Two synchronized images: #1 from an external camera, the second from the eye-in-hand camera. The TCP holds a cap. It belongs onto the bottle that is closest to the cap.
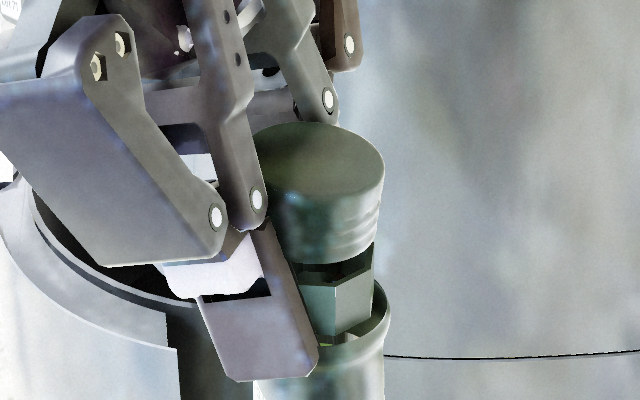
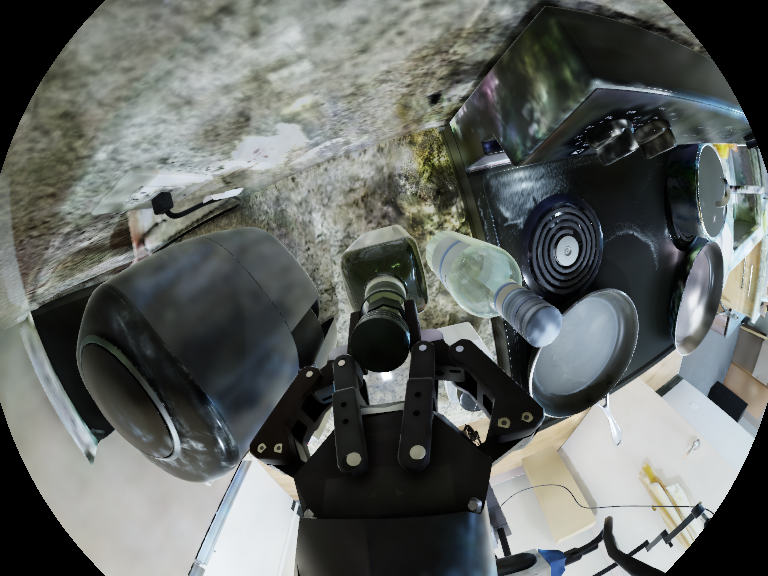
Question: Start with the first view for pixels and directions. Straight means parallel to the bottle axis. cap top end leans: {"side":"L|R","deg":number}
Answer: {"side":"R","deg":6.3}
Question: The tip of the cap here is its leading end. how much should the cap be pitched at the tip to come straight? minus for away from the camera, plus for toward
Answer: -1.6°
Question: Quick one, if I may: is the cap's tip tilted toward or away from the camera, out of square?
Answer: Toward
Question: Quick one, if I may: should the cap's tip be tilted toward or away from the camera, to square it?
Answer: Away
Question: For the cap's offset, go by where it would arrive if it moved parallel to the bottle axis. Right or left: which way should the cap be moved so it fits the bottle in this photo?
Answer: right
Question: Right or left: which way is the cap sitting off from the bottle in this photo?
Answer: left
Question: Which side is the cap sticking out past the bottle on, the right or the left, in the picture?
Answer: left
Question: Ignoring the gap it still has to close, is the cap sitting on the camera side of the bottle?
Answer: No
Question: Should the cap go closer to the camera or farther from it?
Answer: Closer
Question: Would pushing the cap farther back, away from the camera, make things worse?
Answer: Yes
